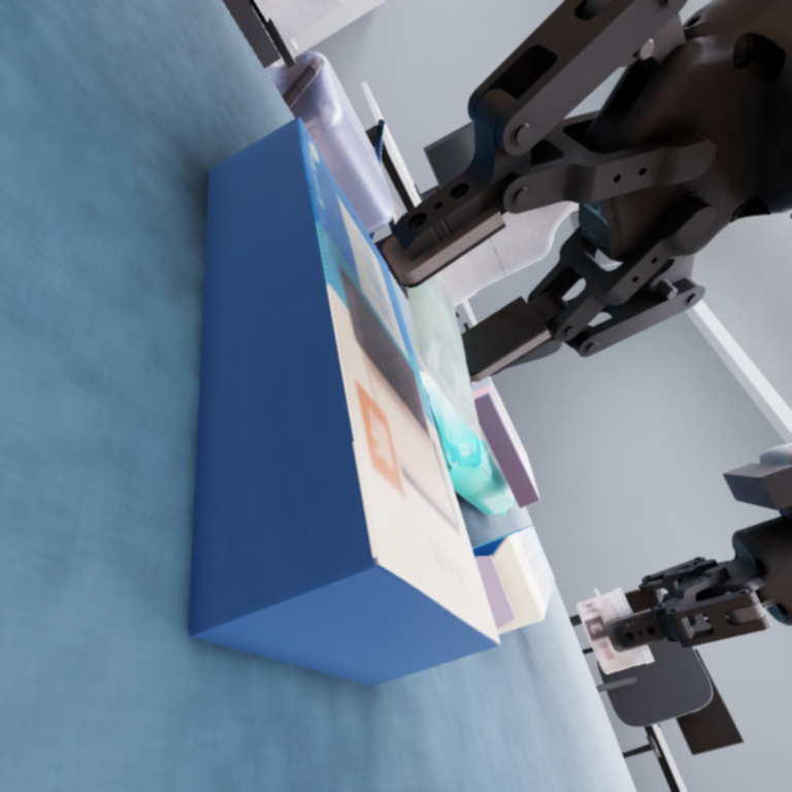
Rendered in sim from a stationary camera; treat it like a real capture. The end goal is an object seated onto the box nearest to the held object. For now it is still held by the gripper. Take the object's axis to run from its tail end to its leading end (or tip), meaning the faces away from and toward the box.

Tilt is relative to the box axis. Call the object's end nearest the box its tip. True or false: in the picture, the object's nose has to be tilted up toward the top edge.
False

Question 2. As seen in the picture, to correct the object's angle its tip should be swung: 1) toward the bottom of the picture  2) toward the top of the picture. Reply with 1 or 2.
1

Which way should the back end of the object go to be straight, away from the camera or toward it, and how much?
Away from the camera, 7.1 degrees.

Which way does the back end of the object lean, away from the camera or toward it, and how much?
Toward the camera, 7.1 degrees.
